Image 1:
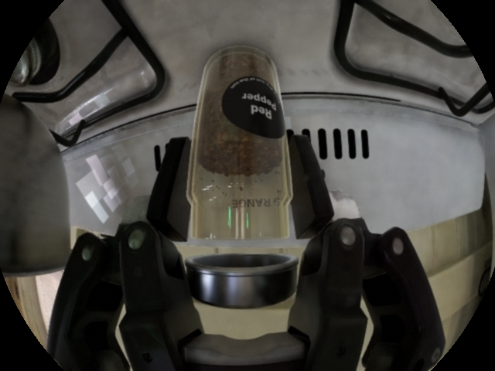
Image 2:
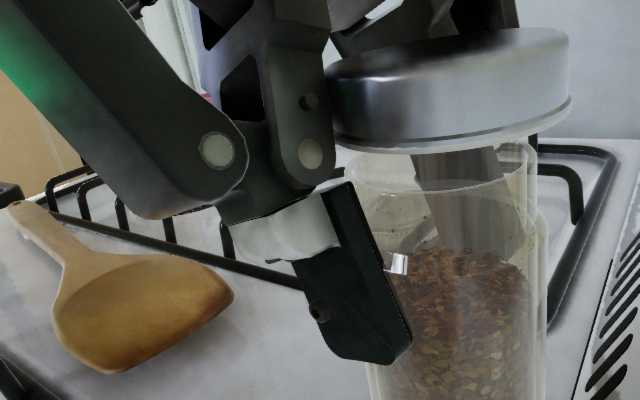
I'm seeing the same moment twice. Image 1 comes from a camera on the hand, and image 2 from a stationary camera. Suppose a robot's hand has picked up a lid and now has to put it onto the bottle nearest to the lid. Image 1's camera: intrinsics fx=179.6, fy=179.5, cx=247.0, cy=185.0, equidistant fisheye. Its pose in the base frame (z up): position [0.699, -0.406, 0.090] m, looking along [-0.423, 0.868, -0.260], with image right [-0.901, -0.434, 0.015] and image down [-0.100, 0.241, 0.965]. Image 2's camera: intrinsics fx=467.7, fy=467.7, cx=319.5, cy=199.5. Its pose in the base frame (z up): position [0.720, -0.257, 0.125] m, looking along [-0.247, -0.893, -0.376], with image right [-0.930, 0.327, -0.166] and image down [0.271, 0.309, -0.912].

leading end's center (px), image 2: (442, 118)
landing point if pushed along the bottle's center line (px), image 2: (444, 158)
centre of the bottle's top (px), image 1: (239, 238)
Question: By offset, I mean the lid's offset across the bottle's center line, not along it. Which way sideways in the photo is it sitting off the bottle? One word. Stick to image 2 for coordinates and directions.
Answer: right
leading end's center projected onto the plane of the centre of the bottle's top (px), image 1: (241, 238)
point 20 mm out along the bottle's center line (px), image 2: (427, 60)
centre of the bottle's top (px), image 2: (435, 157)
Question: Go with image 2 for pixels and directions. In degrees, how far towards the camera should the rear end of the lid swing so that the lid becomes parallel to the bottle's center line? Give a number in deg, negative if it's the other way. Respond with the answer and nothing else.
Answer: 1
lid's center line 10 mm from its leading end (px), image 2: (438, 67)
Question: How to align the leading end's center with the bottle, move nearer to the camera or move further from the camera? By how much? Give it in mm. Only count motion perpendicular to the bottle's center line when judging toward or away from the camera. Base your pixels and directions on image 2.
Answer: further, 0.7 mm
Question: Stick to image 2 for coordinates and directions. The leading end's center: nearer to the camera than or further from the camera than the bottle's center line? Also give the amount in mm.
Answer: nearer, 0.7 mm
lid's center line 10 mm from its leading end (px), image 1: (242, 281)
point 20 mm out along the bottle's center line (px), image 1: (240, 286)
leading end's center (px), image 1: (241, 258)
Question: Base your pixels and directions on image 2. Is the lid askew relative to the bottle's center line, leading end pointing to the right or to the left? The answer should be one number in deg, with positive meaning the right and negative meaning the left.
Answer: 1
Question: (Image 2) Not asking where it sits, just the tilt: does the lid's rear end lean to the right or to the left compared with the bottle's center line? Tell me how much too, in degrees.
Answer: left, 1°
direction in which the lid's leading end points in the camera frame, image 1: [-0.02, -0.96, 0.27]
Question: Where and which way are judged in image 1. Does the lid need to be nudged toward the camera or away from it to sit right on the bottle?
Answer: Toward it
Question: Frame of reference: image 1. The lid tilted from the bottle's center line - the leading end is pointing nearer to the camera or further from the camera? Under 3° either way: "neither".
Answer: neither
